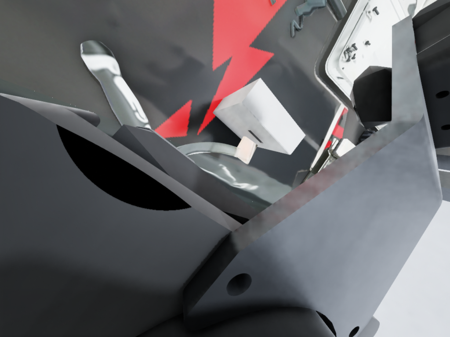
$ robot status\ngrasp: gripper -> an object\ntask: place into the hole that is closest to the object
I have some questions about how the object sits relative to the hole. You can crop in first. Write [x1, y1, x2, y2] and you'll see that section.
[210, 100, 310, 200]
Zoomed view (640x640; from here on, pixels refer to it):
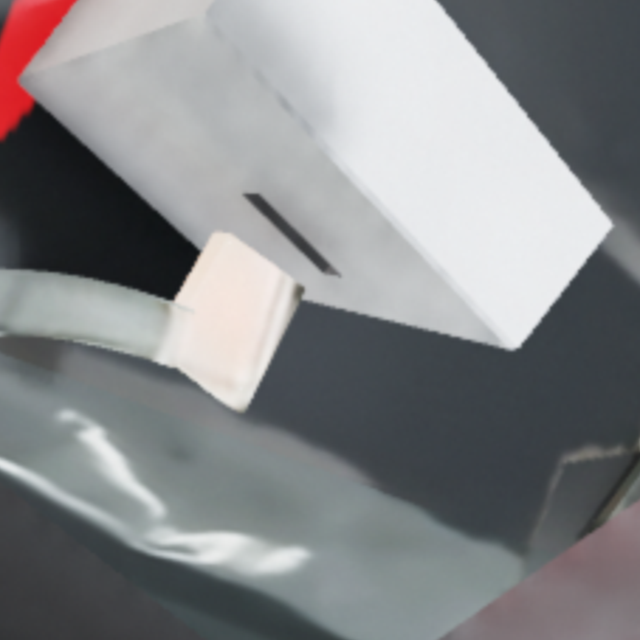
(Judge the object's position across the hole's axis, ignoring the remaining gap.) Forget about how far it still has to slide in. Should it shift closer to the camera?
No
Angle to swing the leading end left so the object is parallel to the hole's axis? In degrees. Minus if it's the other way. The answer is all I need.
0.4
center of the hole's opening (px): (292, 235)
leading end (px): (271, 260)
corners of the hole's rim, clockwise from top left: (240, 192), (259, 193), (344, 277), (323, 273)
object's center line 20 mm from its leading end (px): (180, 377)
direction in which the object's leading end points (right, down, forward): [0.61, -0.79, -0.01]
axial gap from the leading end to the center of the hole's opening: 5.0 mm
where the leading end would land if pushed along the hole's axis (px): (293, 230)
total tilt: 0.4°
